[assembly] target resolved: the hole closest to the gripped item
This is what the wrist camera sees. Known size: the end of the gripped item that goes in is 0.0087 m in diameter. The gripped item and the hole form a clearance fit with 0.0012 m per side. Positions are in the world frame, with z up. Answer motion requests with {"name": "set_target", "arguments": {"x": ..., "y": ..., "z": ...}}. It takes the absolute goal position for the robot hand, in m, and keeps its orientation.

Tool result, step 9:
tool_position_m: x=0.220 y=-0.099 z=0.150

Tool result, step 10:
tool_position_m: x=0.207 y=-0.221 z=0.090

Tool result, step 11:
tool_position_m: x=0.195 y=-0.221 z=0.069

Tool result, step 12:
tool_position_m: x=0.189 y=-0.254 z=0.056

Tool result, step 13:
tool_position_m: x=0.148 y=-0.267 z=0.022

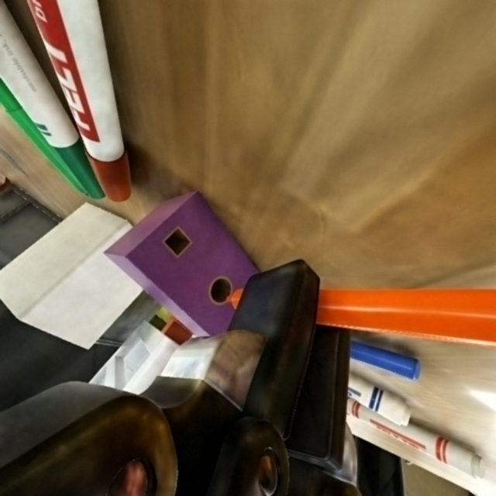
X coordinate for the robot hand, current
0.148 m
